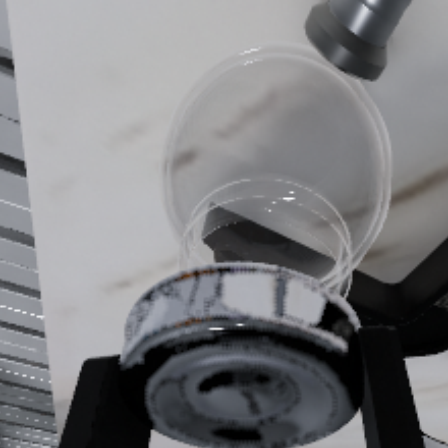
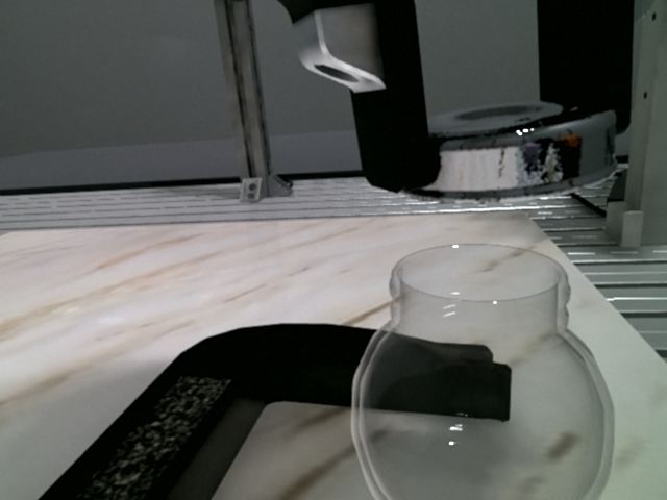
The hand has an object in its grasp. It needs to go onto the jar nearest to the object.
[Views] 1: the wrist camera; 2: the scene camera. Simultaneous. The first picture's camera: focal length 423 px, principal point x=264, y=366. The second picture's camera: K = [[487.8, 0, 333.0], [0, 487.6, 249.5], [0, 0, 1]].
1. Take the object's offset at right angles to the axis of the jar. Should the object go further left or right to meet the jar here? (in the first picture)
right

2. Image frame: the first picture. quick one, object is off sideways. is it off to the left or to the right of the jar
to the left

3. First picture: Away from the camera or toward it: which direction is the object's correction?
Away from the camera.

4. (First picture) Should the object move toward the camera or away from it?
away

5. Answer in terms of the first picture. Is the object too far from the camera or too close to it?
Too close to the camera, by 7 mm.

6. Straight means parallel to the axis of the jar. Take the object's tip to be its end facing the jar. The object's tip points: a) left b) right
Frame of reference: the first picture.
a
